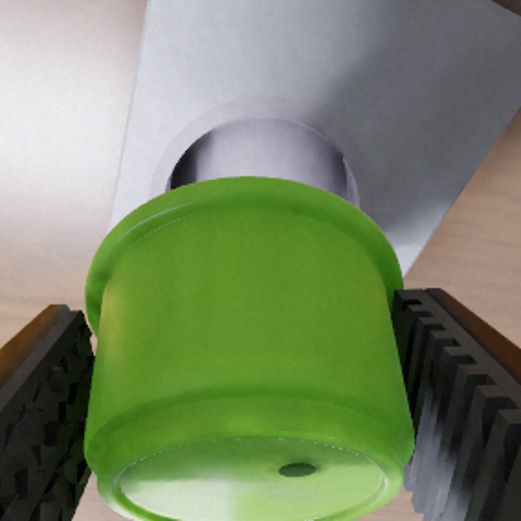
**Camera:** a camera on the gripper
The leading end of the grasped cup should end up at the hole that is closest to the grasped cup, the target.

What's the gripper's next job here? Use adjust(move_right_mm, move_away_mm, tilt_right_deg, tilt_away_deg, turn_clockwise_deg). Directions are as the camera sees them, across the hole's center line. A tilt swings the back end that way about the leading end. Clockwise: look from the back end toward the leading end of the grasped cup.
adjust(3.9, 8.1, -1, -15, 0)
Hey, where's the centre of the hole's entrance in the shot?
(259, 225)
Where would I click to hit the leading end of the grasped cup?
(243, 312)
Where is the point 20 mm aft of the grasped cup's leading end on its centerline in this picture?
(246, 419)
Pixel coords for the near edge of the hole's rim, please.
(257, 115)
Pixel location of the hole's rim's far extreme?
(261, 308)
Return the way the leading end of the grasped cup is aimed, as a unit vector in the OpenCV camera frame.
[-0.01, -0.82, 0.57]
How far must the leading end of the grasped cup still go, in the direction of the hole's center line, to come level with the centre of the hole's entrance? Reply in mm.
54.7 mm
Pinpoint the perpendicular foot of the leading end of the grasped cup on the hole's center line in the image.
(267, 350)
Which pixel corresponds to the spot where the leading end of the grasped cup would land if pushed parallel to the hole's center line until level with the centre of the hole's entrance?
(244, 195)
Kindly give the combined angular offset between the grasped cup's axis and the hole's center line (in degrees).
15
